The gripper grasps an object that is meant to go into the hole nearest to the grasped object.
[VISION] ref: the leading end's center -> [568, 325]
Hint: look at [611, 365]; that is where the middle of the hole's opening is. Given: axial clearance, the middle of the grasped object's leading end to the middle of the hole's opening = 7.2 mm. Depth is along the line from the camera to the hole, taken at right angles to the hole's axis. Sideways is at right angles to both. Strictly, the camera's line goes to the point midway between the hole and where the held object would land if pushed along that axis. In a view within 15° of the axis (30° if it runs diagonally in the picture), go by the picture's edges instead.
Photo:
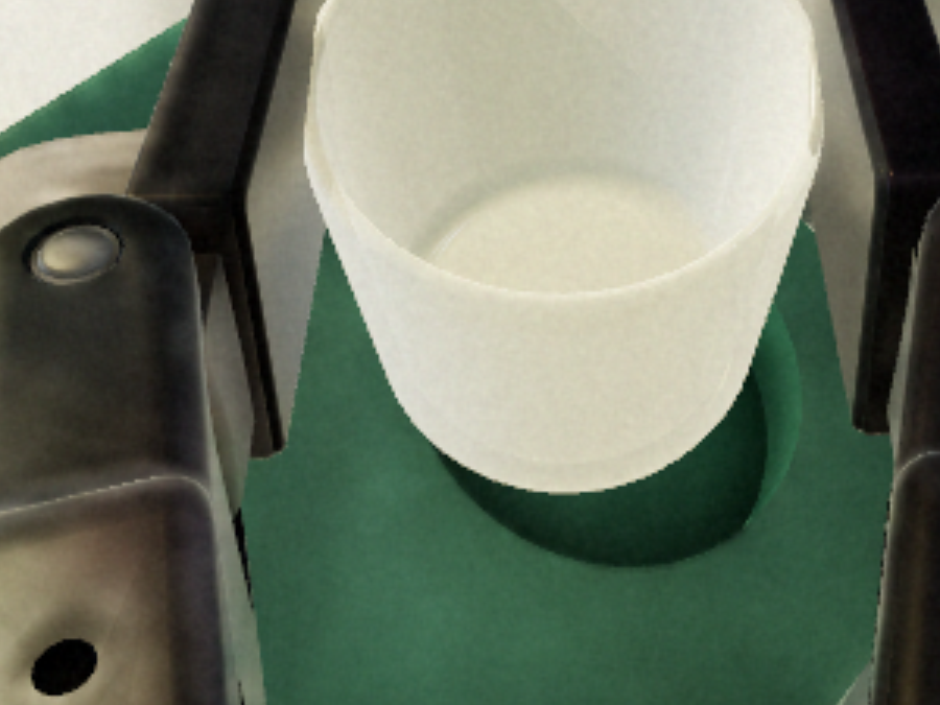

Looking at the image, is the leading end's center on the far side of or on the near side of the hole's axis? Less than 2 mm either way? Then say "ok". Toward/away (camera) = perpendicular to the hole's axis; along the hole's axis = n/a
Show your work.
Leading end at [568, 325], hole at [611, 365]
Gap along the axis ≈ 7.2 mm
Pushed straight in, it lands at [550, 360]
Its miss has a component of 26.7 px to the near side
Scale that way ≈ 9.41 px/mm
Offset = 26.7 / 9.41 = 2.8 mm
Answer: Near side

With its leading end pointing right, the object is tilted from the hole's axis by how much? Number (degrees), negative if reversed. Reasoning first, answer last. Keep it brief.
Leading end at [568, 325]
30 mm back along its center line: [565, 138]
If it were straight, that would be at [662, 151]
The difference has a component of 89.9 px left
At about 12.82 px/mm, that's 89.9 / 12.82 = 7.0 mm
Its rear end leans asin(7.0 / 30) = 13° that way, so its leading end points right
Answer: 13
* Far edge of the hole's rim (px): [691, 219]
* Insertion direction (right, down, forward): [-0.28, 0.61, 0.74]
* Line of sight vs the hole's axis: 30°
